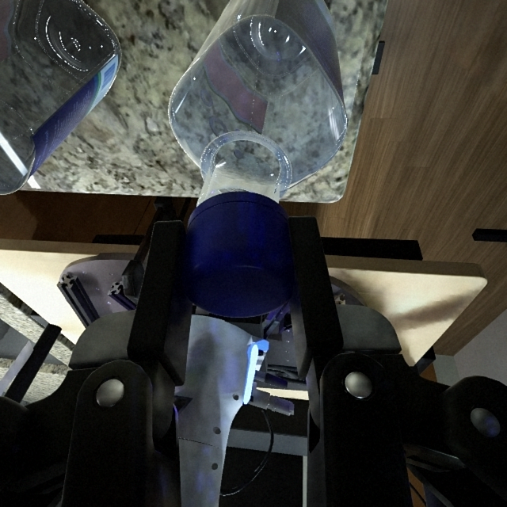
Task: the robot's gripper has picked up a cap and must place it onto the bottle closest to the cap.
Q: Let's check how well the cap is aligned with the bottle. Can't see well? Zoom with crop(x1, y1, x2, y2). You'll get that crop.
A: crop(130, 120, 340, 330)
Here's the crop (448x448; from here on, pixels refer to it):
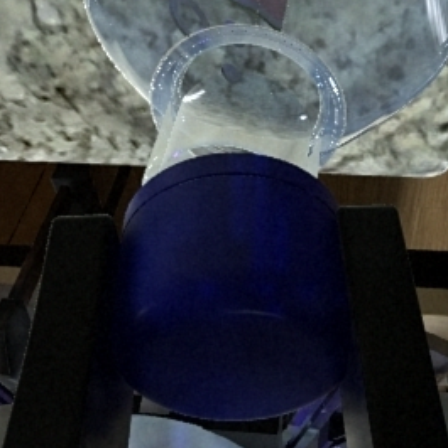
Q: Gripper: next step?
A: Swing the cap's rear end 9 degrees left and 2 degrees to the far side, pivoting on its leading end. Shift the cap 2.0 mm left. Then slide it straight on.
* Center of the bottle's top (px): x=227, y=204
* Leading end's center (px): x=234, y=236
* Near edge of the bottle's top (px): x=240, y=136
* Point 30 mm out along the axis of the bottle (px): x=187, y=381
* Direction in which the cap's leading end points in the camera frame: [-0.03, -0.77, 0.63]
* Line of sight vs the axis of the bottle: 45 degrees
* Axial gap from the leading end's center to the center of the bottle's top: 6.2 mm
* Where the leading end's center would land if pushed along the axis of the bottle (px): x=241, y=205
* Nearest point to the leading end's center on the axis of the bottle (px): x=220, y=234
